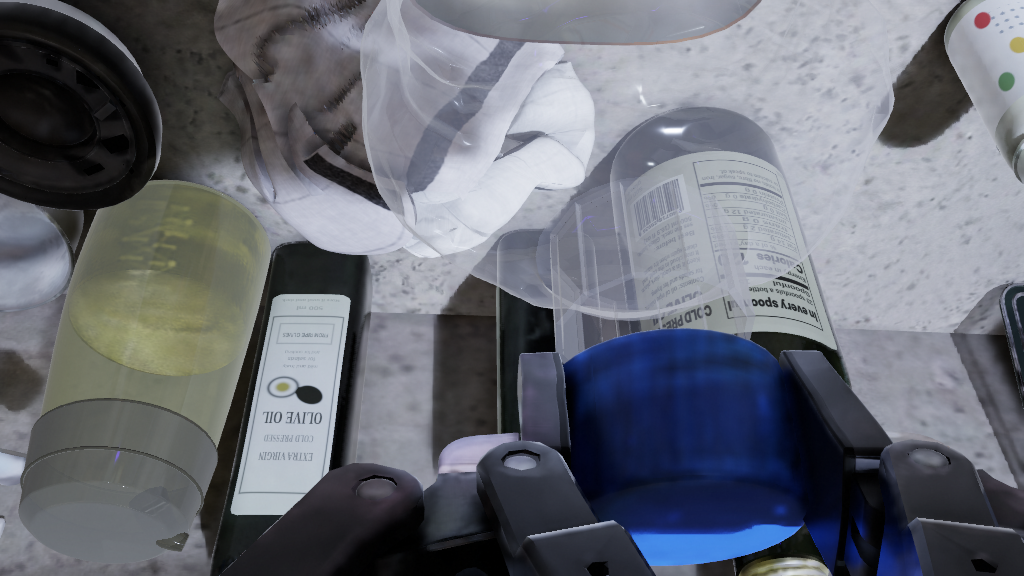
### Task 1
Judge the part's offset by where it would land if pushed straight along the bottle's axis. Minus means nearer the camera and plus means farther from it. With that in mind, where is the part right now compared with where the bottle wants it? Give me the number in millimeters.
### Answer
+5.4 mm
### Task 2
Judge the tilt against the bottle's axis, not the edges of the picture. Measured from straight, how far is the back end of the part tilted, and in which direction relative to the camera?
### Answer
7°, away from the camera
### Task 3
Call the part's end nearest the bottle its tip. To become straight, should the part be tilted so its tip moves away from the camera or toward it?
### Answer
It should be tilted so its tip moves away from the camera.
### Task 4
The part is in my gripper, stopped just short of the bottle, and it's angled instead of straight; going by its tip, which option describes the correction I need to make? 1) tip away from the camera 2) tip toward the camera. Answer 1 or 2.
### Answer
1
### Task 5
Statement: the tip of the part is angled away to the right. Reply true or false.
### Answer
true
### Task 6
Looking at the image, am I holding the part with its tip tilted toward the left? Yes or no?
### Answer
No
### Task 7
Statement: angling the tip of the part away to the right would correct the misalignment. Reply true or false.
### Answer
false
